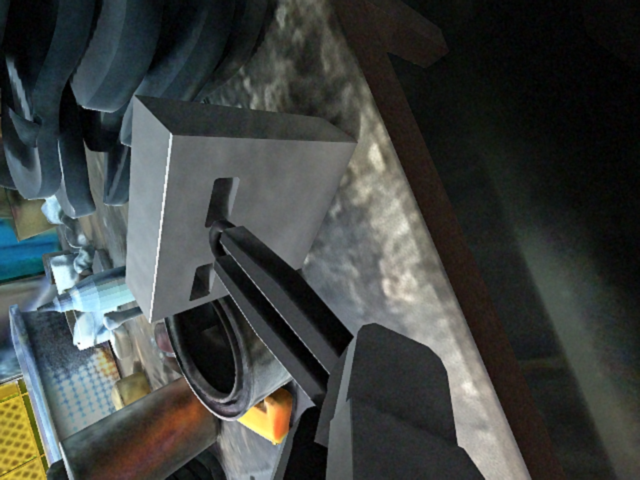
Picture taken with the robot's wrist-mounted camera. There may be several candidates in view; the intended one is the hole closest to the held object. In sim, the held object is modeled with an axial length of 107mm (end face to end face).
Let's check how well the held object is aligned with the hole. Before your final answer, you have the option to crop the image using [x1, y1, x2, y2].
[80, 120, 380, 420]
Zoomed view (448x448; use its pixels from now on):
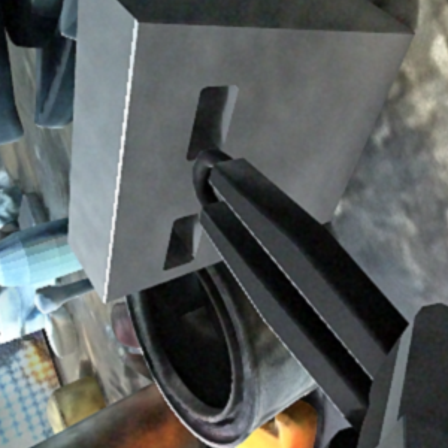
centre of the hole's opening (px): (212, 123)
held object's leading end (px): (197, 161)
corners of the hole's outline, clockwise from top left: (200, 87), (239, 84), (221, 155), (185, 161)
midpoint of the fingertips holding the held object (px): (408, 405)
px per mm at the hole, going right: 4.2
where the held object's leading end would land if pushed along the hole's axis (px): (168, 127)
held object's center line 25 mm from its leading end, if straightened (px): (263, 239)
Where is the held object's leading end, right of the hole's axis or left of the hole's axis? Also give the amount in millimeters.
8.2 mm left
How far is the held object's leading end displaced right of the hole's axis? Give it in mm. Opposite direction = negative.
-8.2
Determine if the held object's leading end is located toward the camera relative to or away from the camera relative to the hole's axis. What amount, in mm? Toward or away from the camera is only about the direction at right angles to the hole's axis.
7.9 mm toward
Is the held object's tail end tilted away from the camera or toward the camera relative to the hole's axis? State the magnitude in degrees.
0 degrees
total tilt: 0 degrees
